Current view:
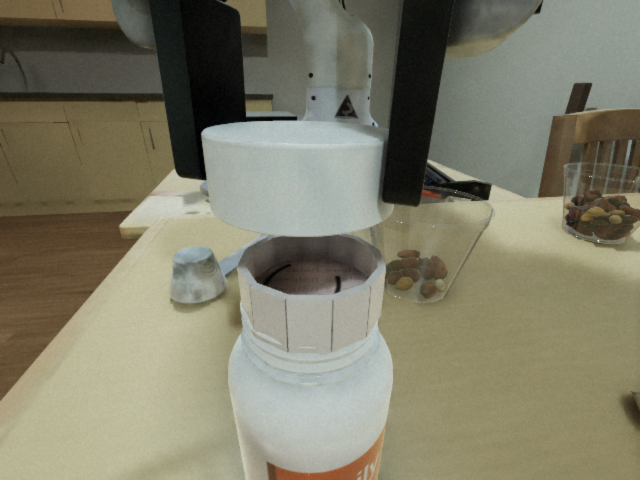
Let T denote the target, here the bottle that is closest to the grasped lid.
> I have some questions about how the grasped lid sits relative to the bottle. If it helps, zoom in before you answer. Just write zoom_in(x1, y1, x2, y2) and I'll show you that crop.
zoom_in(200, 100, 460, 360)
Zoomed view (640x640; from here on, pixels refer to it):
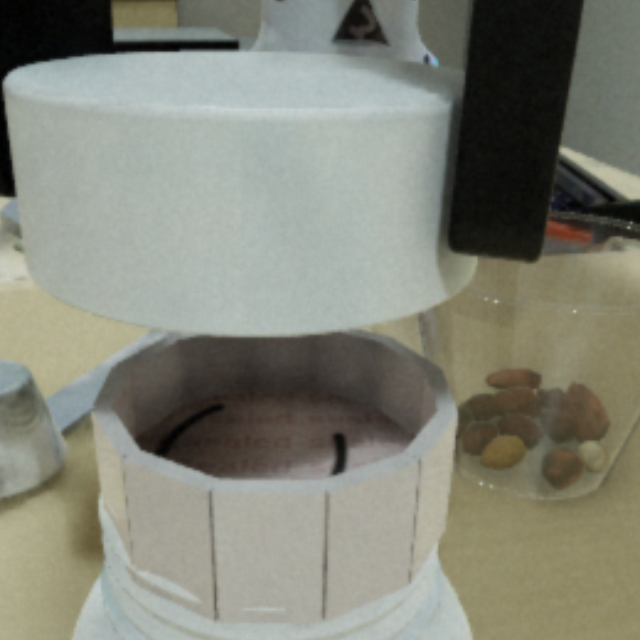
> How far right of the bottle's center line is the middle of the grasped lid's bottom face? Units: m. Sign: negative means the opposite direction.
-0.0021
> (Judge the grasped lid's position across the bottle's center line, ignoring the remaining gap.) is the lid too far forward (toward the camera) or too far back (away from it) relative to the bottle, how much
too far back, 2.7 mm
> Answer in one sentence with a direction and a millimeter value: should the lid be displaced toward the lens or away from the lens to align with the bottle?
It should be displaced 2.7 mm toward the lens.
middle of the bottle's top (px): (276, 387)
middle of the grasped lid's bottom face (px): (254, 246)
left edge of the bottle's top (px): (95, 390)
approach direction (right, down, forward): [-0.01, 0.90, 0.43]
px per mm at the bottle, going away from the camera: 4.5
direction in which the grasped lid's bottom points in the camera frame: [-0.02, 0.90, 0.43]
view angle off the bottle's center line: 62°
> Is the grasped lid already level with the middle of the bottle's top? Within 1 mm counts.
no
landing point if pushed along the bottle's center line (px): (256, 376)
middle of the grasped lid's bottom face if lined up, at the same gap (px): (275, 254)
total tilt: 1°
